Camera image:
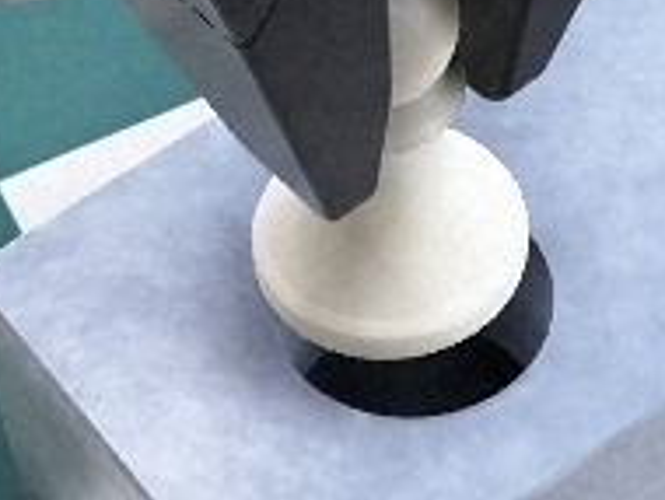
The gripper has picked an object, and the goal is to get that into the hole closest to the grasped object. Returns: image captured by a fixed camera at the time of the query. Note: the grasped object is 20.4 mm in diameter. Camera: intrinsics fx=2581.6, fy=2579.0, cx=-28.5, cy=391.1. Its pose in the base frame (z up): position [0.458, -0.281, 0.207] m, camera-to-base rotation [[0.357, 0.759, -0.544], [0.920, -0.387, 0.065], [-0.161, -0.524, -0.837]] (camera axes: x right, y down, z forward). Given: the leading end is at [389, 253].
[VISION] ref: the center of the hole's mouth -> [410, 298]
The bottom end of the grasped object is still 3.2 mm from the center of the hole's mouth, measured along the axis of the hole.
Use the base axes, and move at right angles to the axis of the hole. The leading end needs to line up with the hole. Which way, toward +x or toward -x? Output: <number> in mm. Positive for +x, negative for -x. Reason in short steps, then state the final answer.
Move to the right ≈ 1.4 mm, along [0.41, 0.91, 0.00]
Move further from the camera ≈ -2.1 mm, along [-0.91, 0.41, 0.00]
x: 1.4 × 0.41 + -2.1 × -0.91 = 2.5 mm
So: 2.5
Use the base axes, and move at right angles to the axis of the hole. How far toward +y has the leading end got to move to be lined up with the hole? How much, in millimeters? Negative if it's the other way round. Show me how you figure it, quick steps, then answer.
Move to the right ≈ 1.4 mm, along [0.41, 0.91, 0.00]
Move further from the camera ≈ -2.1 mm, along [-0.91, 0.41, 0.00]
y: 1.4 × 0.91 + -2.1 × 0.41 = 0.4 mm
So: 0.4
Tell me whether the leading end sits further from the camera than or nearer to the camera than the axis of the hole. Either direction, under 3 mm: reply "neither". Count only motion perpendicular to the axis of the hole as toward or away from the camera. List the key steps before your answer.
Leading end at [389, 253], hole at [410, 298]
Gap along the axis ≈ 3.2 mm
Pushed straight in, it lands at [390, 276]
Its miss has a component of 22.8 px further from the camera
Scale that way ≈ 10.81 px/mm
Offset = 22.8 / 10.81 = 2.1 mm
So: neither
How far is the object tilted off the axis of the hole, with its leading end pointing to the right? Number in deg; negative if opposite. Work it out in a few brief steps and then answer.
Leading end at [389, 253]
10 mm back along its center line: [383, 173]
If it were straight, that would be at [386, 175]
The difference has a component of 2.7 px to the left
At about 13.92 px/mm, that's 2.7 / 13.92 = 0.2 mm
Its rear end leans asin(0.2 / 10) = 1° that way, so its leading end points to the right
So: 1
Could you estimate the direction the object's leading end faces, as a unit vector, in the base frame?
[0.03, 0.01, -1.00]
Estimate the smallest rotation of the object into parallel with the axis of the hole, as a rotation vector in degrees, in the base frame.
[-1, 1, 0]
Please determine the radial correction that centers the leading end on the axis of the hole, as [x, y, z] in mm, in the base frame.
[2.5, 0.5, 0.0]
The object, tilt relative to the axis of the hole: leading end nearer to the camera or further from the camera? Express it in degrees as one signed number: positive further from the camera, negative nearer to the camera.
-1
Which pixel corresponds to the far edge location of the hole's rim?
[406, 185]
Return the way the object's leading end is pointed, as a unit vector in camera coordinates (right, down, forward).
[0.18, 0.54, 0.82]
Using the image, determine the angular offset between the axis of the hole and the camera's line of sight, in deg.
34
